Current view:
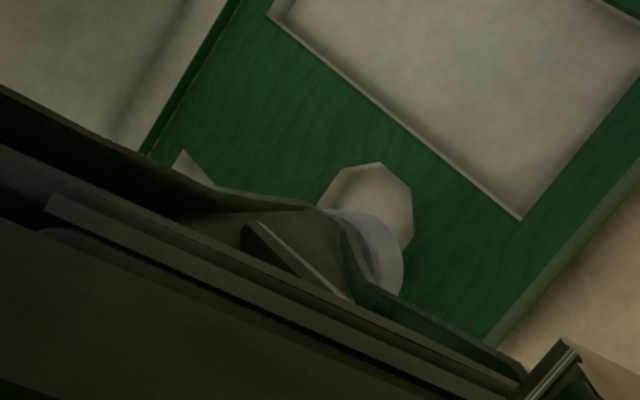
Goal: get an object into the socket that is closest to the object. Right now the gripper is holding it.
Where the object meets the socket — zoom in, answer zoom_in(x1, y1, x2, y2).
zoom_in(200, 40, 560, 400)
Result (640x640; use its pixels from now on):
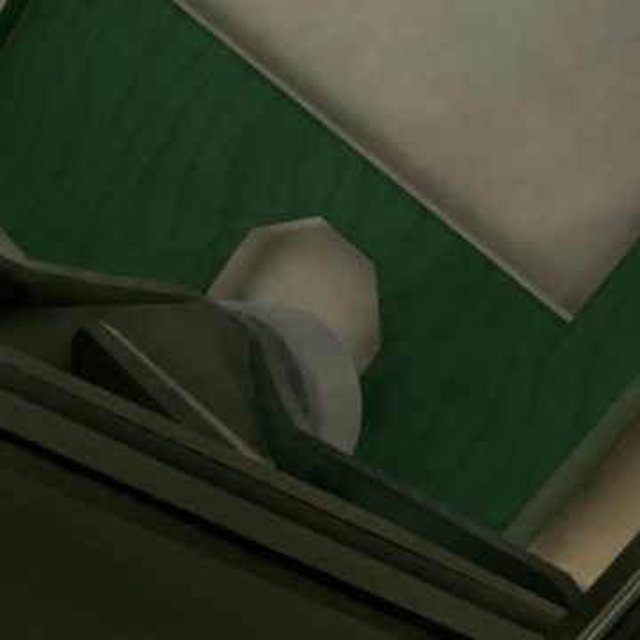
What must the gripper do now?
Tilt the object's tail end 5° toward the top of the picture, pivoting on its leading end. Shift the object 1.19 cm toward the top of the picture and 1.13 cm away from the viewer. Then guide it straight in.
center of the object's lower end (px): (274, 403)
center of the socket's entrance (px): (286, 317)
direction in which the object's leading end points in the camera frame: [0.55, 0.04, 0.83]
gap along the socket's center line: 1.85 cm
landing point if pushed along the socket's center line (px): (342, 408)
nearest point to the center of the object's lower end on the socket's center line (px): (215, 304)
